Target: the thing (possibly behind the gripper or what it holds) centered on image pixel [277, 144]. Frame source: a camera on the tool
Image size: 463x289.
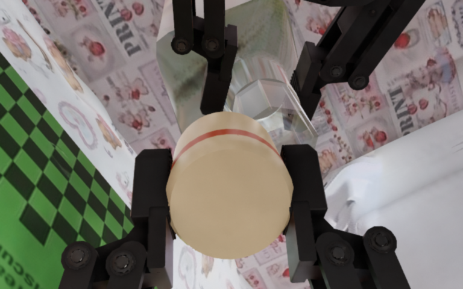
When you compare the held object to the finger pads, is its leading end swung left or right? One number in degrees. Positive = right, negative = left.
0

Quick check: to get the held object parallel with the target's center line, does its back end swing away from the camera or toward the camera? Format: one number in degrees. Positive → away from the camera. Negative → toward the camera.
+6

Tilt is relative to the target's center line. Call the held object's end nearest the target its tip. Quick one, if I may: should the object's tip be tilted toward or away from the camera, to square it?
Toward
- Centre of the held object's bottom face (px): (225, 161)
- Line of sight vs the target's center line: 25 degrees
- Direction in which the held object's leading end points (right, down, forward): [-0.05, -0.30, 0.95]
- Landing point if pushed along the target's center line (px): (224, 156)
